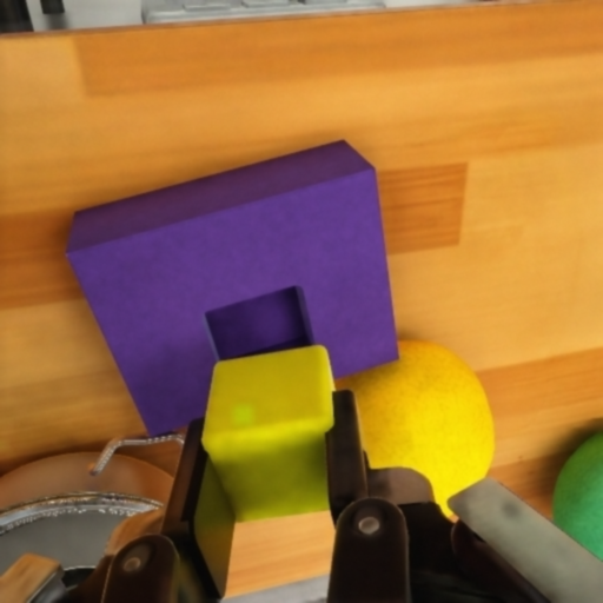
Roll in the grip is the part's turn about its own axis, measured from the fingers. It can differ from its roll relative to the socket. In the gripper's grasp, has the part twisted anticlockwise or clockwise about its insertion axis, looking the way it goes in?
Clockwise
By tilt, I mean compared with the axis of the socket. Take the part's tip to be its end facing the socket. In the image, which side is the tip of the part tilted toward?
Right
